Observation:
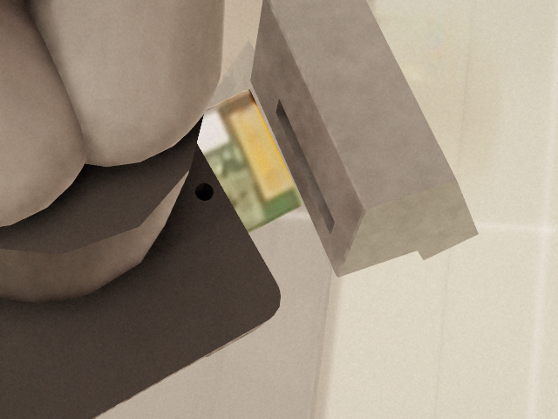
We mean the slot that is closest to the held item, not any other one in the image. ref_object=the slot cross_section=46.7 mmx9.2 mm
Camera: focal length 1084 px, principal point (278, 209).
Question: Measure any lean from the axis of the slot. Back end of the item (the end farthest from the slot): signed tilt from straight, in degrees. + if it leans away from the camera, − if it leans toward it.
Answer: -3°
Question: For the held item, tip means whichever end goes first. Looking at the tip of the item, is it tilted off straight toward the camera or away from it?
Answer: Away
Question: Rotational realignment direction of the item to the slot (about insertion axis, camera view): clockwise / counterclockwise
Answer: counterclockwise
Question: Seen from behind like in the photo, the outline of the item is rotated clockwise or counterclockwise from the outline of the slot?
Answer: clockwise
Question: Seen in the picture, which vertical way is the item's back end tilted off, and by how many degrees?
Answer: Down, 10°
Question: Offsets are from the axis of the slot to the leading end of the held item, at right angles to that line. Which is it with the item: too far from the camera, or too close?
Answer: Too far from the camera, 4.1 mm.
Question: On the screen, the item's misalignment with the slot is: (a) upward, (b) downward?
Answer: (a) upward
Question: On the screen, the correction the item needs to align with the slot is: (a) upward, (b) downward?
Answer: (b) downward
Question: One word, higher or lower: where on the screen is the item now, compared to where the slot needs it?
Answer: higher
